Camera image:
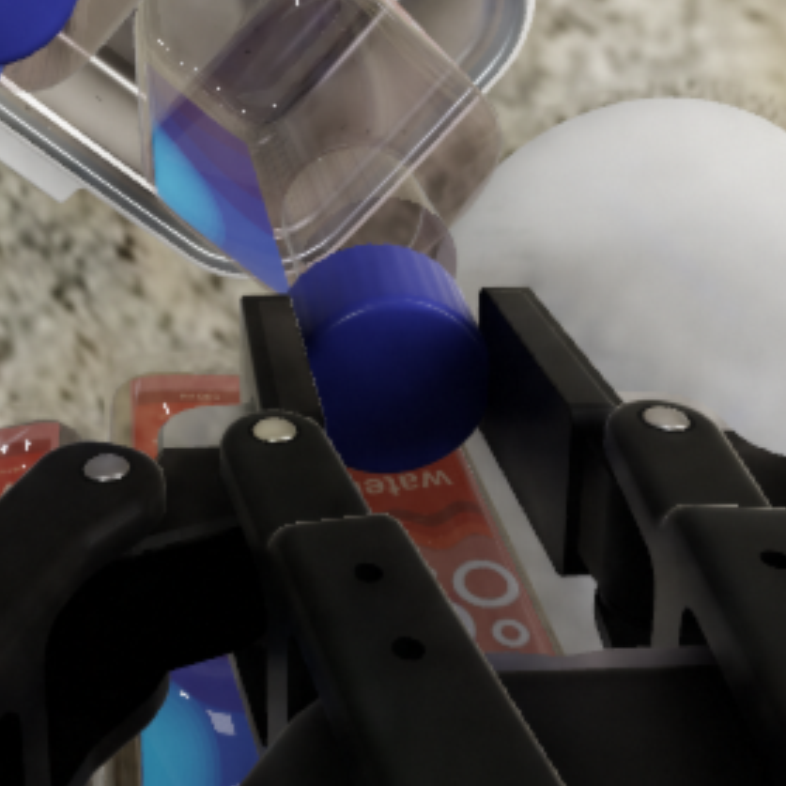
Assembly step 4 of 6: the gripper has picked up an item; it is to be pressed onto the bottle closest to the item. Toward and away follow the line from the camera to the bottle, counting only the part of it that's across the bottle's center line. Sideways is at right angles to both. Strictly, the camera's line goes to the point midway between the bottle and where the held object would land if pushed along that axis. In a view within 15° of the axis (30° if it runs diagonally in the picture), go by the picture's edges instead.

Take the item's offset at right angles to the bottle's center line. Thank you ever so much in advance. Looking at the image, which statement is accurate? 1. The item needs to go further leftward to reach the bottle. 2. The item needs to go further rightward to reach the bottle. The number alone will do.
2
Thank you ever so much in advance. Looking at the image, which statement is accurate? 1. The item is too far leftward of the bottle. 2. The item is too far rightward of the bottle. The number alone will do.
1
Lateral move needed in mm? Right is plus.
4.8 mm
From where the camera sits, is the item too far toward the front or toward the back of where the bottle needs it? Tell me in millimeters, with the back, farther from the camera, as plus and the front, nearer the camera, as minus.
+7.0 mm
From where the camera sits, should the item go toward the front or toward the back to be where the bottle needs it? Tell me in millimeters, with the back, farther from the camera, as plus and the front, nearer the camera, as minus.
-7.0 mm
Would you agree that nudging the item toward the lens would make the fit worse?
No
